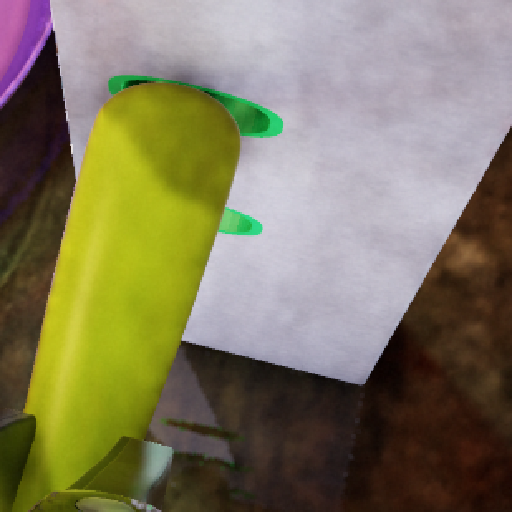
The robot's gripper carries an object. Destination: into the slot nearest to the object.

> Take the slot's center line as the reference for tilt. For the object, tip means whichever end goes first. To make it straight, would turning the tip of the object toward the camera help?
Yes
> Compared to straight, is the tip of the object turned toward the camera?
No
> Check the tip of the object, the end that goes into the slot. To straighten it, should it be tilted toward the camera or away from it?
Toward the camera
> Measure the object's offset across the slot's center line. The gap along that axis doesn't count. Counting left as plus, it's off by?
2.9 mm
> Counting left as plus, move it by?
-2.9 mm
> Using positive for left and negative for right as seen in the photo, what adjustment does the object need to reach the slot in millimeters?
-2.9 mm
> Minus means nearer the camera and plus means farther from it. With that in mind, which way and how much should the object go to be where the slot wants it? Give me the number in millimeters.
+6.1 mm
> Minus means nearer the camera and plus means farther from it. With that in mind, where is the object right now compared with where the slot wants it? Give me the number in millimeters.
-6.1 mm
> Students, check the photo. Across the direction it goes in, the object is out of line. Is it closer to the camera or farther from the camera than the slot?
Closer
